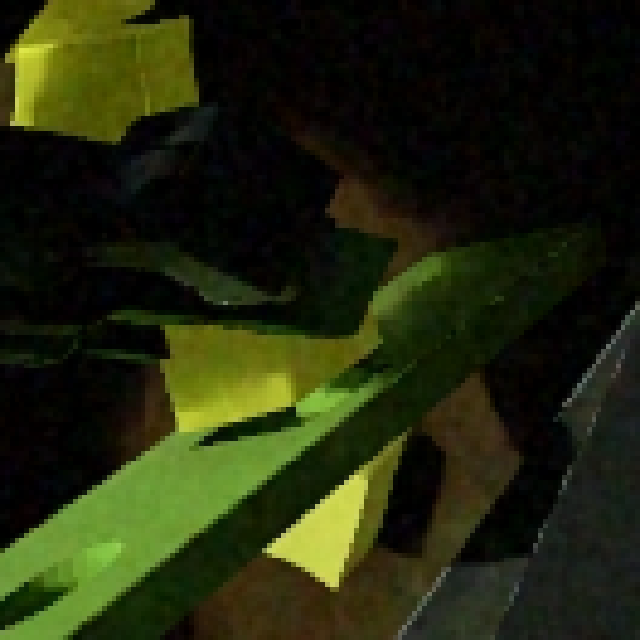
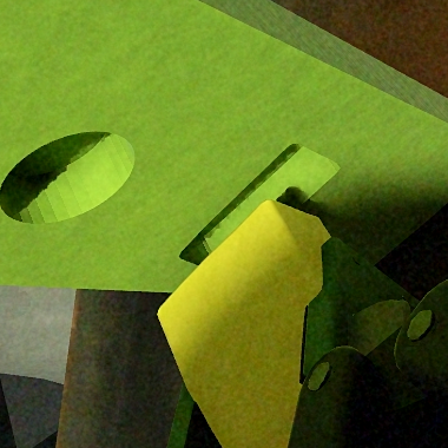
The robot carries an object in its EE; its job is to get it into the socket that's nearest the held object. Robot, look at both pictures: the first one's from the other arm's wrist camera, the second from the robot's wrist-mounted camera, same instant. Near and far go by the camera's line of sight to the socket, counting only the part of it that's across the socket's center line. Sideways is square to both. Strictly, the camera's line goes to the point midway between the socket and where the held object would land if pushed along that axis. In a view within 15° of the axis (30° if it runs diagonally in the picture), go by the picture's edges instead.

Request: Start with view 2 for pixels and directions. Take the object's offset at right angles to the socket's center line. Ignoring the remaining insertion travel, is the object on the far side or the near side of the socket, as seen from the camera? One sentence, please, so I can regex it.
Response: It is on the near side.
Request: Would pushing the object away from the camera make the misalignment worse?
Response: No
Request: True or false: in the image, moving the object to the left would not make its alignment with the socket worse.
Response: False
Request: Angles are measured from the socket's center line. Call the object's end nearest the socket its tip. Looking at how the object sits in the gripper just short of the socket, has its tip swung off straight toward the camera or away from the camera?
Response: Its tip has swung 3.5° away from the camera.
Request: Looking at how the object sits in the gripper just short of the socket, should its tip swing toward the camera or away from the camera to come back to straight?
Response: Its tip should swing 3.5° toward the camera.
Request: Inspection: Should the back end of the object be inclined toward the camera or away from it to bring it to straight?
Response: The back end should be inclined 3.5° away from the camera.
